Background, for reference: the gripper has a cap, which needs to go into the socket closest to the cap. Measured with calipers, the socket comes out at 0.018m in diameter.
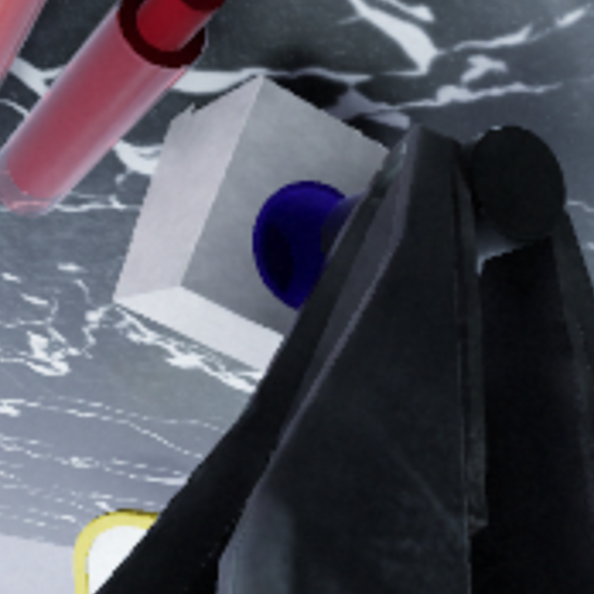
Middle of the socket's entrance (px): [312, 246]
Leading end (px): [362, 244]
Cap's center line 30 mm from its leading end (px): [477, 199]
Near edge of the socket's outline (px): [261, 258]
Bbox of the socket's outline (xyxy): [259, 188, 363, 305]
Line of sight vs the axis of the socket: 30°
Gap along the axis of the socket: 1.0 mm
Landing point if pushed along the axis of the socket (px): [359, 245]

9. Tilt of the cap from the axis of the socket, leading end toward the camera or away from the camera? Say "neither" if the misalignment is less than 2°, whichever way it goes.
neither

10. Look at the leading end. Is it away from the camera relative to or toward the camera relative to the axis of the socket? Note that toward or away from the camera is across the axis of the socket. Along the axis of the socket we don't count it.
Away
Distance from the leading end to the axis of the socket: 8.3 mm
